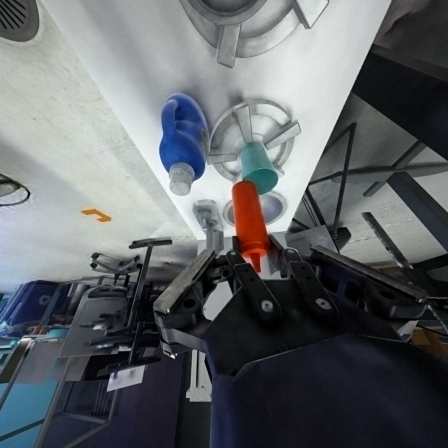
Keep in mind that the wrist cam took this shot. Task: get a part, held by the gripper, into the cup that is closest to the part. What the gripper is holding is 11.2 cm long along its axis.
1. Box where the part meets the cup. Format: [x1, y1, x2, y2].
[160, 140, 320, 300]
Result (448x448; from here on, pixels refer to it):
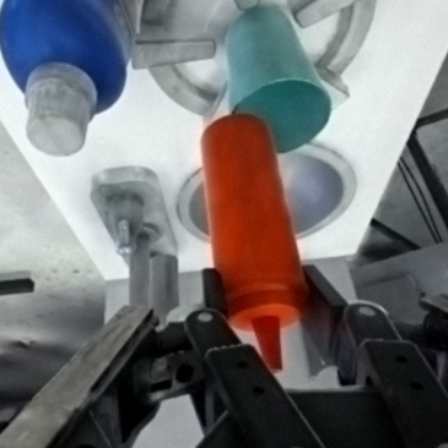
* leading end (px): (235, 139)
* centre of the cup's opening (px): (279, 120)
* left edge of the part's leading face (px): (200, 148)
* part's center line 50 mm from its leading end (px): (249, 224)
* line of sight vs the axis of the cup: 45 deg
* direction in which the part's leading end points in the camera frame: [-0.05, -0.84, 0.54]
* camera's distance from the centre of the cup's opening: 21.6 cm
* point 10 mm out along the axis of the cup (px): (283, 135)
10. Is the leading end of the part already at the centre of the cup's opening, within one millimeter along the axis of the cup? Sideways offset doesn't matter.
no
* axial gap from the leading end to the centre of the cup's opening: 4.7 mm
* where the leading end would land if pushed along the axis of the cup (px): (234, 132)
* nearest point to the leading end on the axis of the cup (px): (281, 127)
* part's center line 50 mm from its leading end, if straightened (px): (249, 225)
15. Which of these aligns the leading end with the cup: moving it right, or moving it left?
right
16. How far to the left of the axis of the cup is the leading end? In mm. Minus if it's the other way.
22.2
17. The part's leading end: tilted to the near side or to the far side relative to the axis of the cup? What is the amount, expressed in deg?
far side, 1 deg
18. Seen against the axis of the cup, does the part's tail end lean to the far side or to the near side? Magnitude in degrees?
near side, 1 deg
